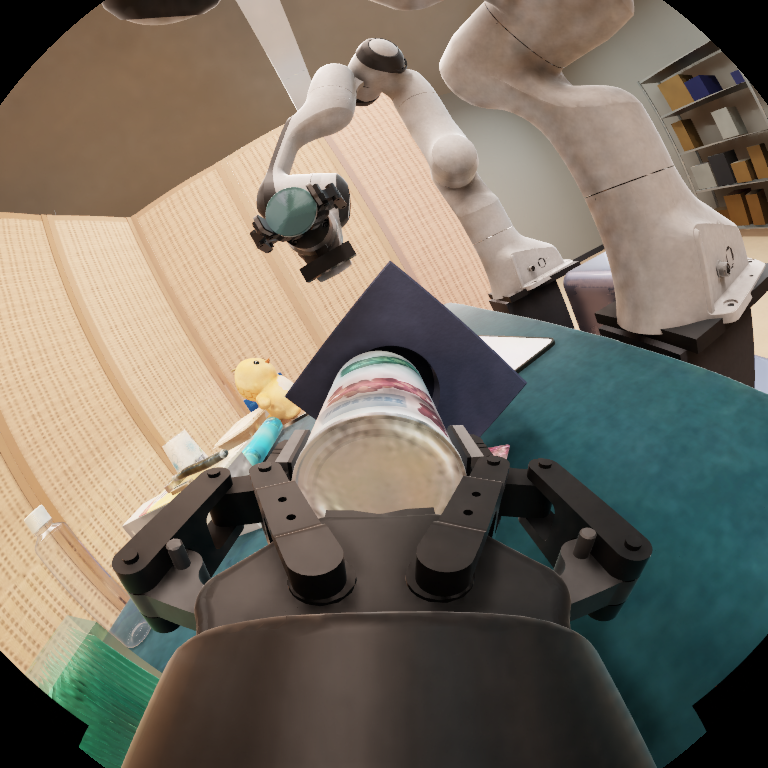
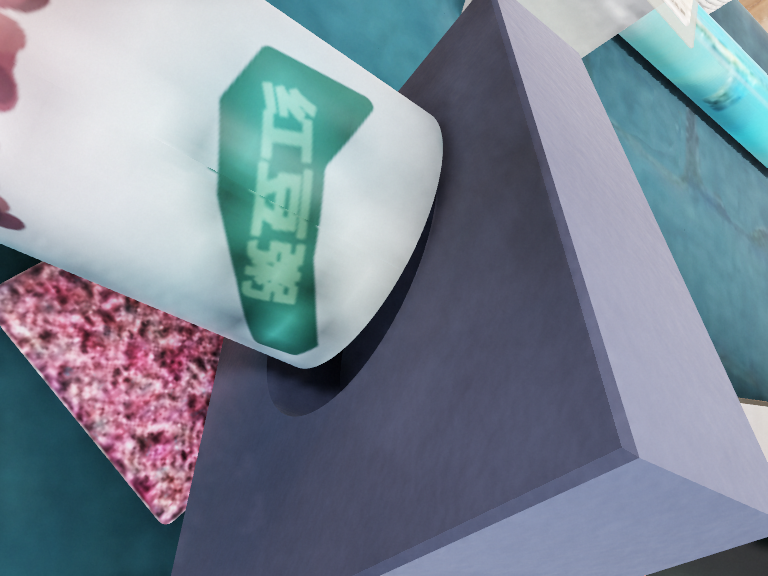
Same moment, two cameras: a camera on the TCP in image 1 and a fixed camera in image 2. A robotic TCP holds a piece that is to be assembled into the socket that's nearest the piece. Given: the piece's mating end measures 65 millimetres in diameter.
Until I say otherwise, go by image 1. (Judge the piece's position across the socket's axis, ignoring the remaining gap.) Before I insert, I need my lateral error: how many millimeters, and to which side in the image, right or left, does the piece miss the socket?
8 mm, left
